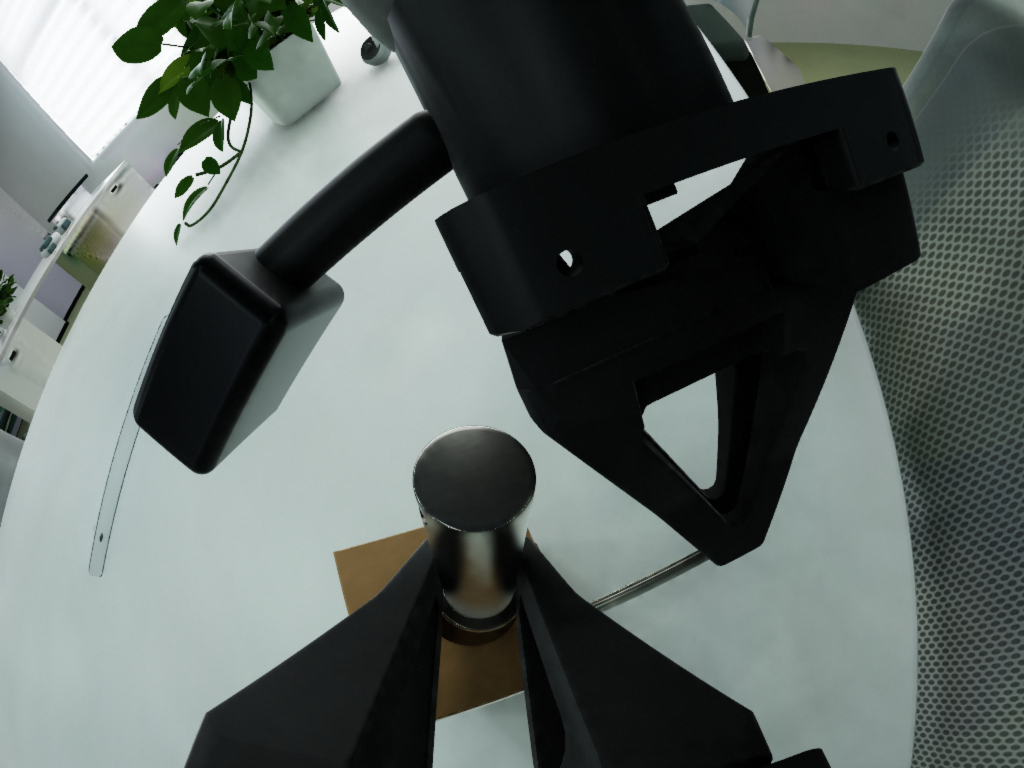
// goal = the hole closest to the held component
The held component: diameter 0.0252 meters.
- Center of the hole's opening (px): [470, 597]
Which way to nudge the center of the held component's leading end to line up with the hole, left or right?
Left
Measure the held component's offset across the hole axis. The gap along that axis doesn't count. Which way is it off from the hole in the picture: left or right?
Right
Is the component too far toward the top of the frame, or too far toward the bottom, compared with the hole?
Too far toward the top
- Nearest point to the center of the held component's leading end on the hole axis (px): [470, 590]
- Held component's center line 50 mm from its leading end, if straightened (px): [476, 513]
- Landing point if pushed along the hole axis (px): [479, 595]
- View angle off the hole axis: 14.2 deg
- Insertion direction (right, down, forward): [-0.05, 0.64, 0.76]
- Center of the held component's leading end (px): [479, 588]
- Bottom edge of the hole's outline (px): [469, 645]
